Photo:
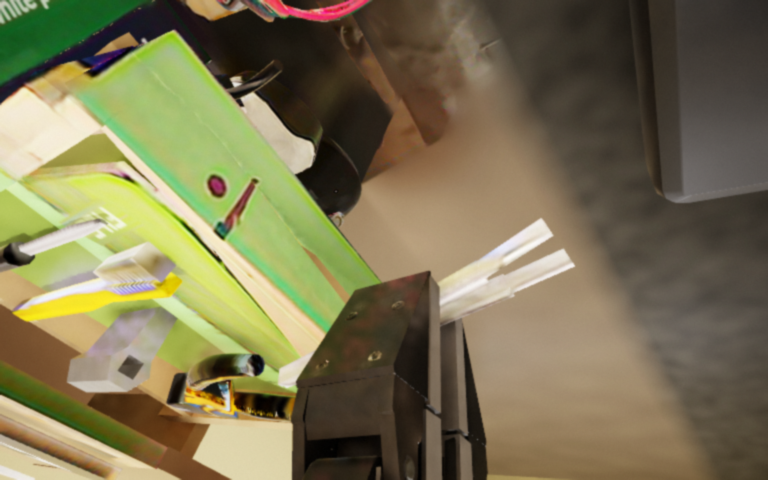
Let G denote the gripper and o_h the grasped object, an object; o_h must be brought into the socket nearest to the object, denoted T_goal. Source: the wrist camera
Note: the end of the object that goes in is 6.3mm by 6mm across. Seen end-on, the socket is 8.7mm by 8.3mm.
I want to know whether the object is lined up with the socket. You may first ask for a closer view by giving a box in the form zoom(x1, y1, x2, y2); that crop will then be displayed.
zoom(40, 180, 340, 480)
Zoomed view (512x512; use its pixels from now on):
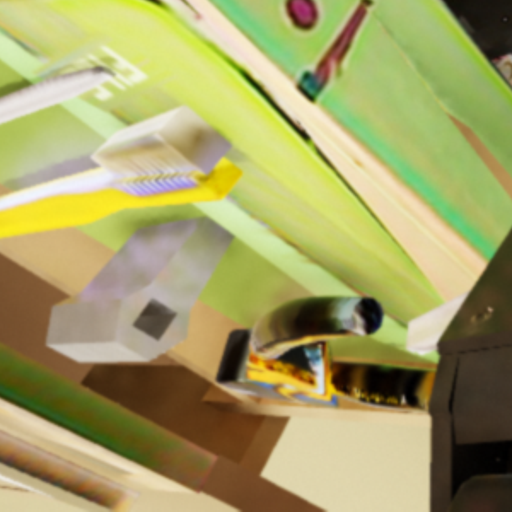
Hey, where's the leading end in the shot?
(413, 339)
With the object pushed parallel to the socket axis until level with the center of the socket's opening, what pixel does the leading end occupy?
(157, 346)
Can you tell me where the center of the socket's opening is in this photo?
(155, 319)
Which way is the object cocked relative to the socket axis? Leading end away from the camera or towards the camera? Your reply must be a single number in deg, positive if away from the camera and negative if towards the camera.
-9
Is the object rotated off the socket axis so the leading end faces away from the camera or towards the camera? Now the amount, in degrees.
towards, 9°
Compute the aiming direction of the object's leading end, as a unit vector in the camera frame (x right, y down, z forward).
[-0.84, 0.46, 0.28]
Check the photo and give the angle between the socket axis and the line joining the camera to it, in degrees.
26°
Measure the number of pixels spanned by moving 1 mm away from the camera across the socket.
3.8
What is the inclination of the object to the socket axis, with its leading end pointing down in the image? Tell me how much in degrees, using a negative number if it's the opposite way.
19
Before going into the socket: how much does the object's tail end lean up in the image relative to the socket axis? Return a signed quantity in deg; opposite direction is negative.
19
